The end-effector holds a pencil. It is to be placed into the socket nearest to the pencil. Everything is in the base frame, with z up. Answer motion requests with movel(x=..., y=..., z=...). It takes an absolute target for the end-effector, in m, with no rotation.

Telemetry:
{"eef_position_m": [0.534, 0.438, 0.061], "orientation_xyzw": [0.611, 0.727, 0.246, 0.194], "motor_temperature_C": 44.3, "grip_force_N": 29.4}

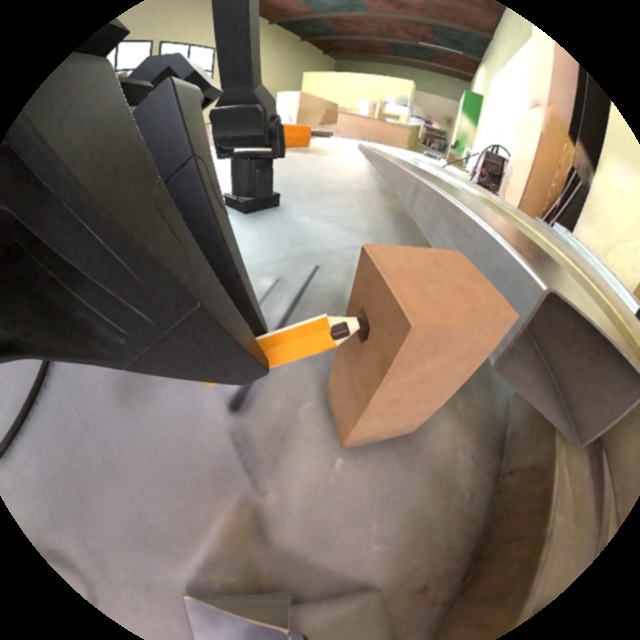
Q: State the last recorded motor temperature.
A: 44.3 C
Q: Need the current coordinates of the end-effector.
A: [0.534, 0.438, 0.061]
